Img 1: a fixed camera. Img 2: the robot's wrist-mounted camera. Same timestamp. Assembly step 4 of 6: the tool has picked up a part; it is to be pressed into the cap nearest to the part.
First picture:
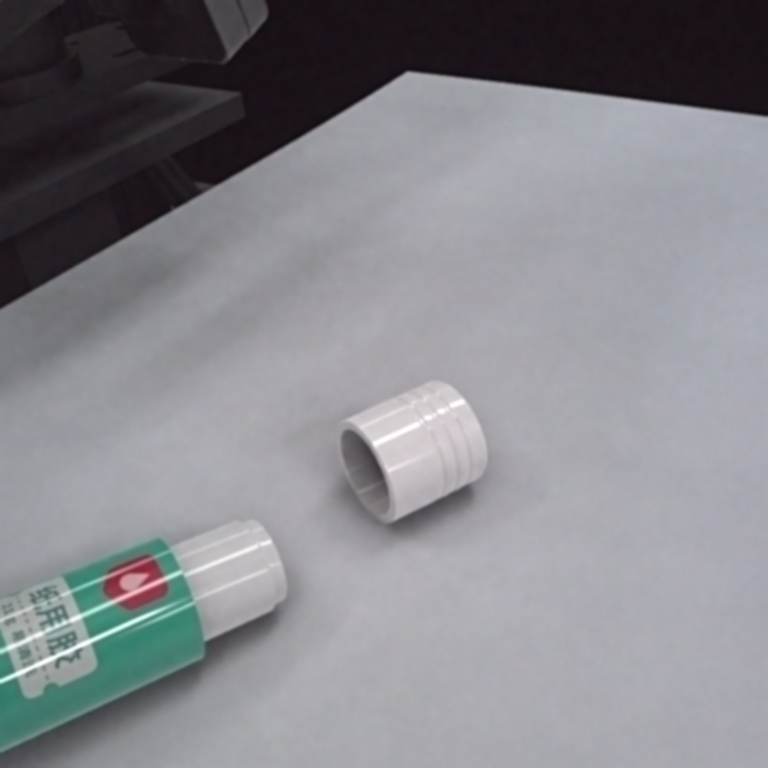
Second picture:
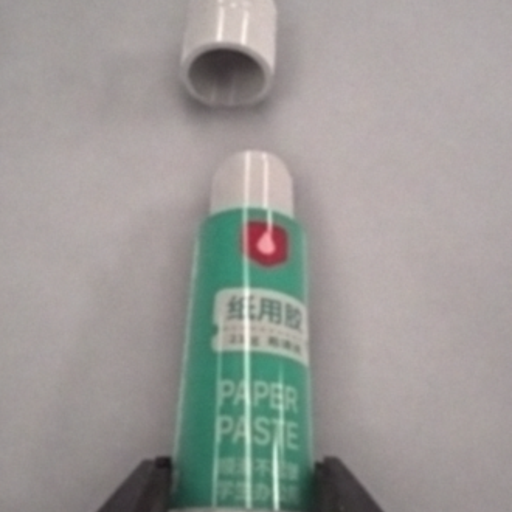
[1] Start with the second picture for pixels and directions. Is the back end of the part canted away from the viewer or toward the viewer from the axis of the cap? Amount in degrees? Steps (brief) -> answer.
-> Leading end at [252, 174]
50 mm back along its center line: [246, 370]
If it were straight, that would be at [241, 377]
The difference has a component of 5.5 px toward the viewer
At about 1.05 px/mm, that's 5.5 / 1.05 = 5.2 mm
Its back end leans asin(5.2 / 50) = 6° that way, so its leading end points away from the viewer
So: Toward, 6 degrees

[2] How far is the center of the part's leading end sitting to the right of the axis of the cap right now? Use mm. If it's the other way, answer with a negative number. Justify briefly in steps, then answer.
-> Leading end at [252, 174], cap at [226, 78]
Gap along the axis ≈ 29.1 mm
Pushed straight in, it lands at [258, 85]
Its miss has a component of 31.9 px to the right
Scale that way ≈ 3.66 px/mm
Offset = 31.9 / 3.66 = 8.7 mm
So: +8.7

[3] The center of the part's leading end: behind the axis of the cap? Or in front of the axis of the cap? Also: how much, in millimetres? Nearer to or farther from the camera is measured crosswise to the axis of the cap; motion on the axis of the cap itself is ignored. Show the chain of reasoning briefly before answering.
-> The second picture: leading end at [252, 174], cap at [226, 78]
The first picture: leading end at [266, 559], cap at [364, 472]
Let g be the gap along the axis, d the offset away from the second picture's camera, and s the offset to the right in the second picture
s ≈ 8.7 mm
In the second picture it looks 22.0 mm out along the axis: 0.72 g + 0.69 d - 0.03 s = 22.0
In the first picture it looks 7.6 mm across the axis (down is positive): 0.67 d + 0.75 s = 7.6
Solving: g = 29.4 mm, d = 1.6 mm
So: Behind, 1.6 mm

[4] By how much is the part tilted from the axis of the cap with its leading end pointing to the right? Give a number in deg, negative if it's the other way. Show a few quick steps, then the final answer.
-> Leading end at [252, 174]
50 mm back along its center line: [246, 370]
If it were straight, that would be at [241, 377]
The difference has a component of 3.5 px to the right
At about 4.94 px/mm, that's 3.5 / 4.94 = 0.7 mm
Its back end leans asin(0.7 / 50) = 1° that way, so its leading end points to the left
So: -1
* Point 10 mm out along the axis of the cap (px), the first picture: [325, 490]
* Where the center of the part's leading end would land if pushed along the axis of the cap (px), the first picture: [385, 501]

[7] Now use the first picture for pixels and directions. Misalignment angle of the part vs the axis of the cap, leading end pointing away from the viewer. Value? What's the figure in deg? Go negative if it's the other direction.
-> +5

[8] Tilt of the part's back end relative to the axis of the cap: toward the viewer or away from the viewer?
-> Toward
